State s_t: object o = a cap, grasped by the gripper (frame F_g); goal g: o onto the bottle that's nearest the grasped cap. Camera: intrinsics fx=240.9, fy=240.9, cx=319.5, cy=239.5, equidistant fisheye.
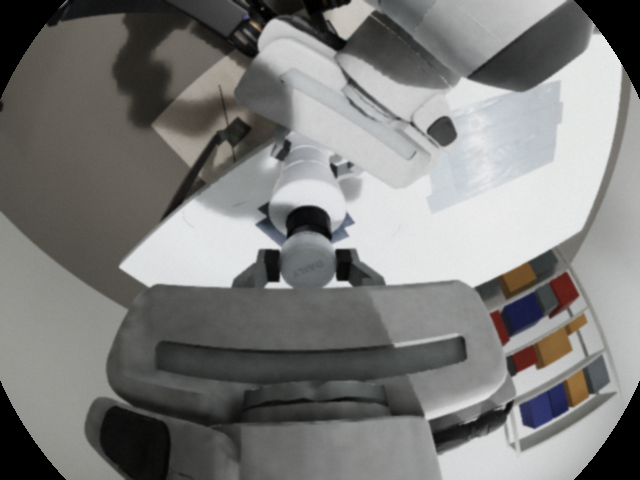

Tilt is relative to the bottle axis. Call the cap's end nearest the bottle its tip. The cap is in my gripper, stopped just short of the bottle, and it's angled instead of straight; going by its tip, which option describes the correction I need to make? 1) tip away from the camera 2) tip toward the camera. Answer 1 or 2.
2
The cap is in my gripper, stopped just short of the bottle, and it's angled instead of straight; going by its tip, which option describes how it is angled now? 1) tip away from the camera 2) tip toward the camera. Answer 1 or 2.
1
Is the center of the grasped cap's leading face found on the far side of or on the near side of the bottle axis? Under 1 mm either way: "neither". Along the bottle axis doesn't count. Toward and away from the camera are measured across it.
Far side
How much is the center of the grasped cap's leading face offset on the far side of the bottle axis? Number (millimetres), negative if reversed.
4.5
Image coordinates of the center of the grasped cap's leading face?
(307, 256)
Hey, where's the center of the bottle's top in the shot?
(309, 239)
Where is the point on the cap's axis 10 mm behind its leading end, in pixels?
(307, 263)
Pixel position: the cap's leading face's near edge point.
(306, 231)
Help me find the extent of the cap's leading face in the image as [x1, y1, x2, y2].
[280, 231, 334, 279]
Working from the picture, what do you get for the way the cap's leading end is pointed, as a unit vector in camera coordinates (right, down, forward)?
[-0.06, -0.42, 0.91]
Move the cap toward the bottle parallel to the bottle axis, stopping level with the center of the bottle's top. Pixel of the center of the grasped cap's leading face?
(307, 243)
